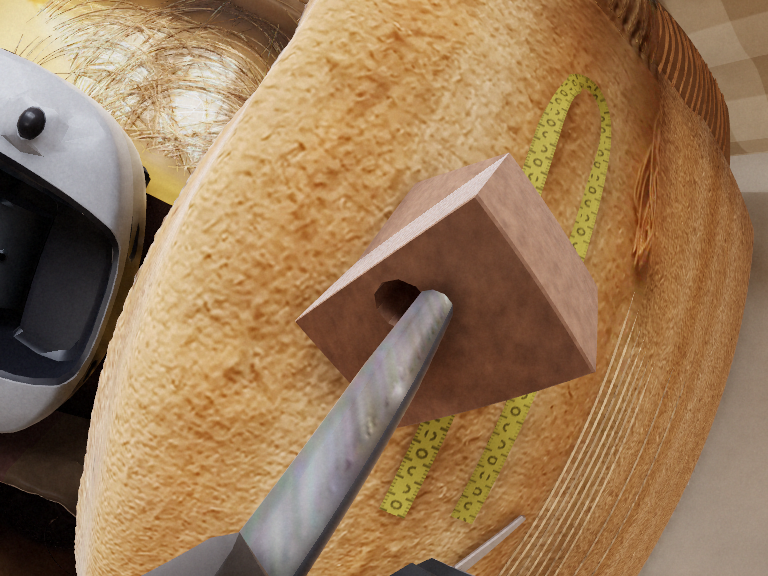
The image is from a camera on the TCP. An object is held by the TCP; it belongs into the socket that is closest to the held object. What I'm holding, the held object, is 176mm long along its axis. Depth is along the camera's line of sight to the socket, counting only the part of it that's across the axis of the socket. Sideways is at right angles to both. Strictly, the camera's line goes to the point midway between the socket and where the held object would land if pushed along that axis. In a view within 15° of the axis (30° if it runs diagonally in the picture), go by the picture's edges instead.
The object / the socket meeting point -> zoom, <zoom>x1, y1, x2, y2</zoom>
<zoom>320, 220, 530, 430</zoom>
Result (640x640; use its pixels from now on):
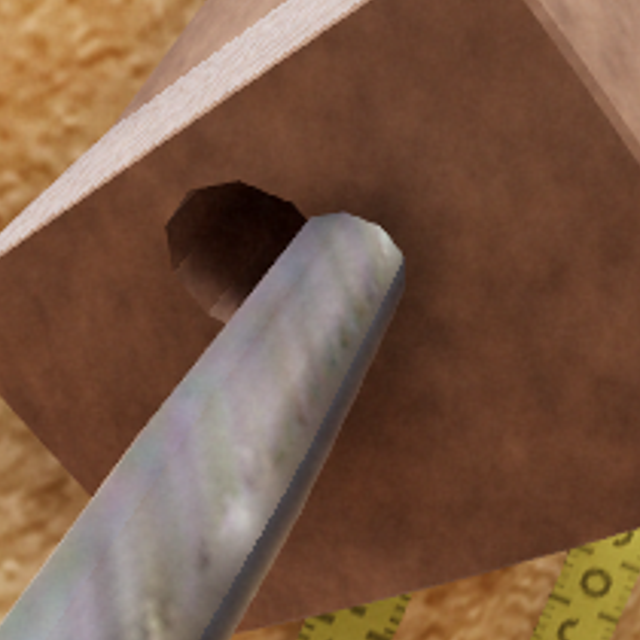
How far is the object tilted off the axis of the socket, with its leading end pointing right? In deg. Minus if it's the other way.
-1
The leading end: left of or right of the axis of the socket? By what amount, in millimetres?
7.1 mm right
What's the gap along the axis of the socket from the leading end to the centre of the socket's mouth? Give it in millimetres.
4.2 mm
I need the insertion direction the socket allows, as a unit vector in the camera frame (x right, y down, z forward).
[0.44, -0.51, 0.74]
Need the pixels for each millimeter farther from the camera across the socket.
8.3
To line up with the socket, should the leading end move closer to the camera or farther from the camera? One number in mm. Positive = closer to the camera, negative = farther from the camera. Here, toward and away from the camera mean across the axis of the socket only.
-9.9
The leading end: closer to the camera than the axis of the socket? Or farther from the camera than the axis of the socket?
Closer
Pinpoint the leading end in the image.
(348, 264)
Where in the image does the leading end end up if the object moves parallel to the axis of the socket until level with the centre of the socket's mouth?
(366, 236)
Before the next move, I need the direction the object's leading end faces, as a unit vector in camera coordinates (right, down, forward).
[0.43, -0.52, 0.74]
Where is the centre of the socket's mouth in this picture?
(248, 262)
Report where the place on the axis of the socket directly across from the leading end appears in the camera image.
(228, 288)
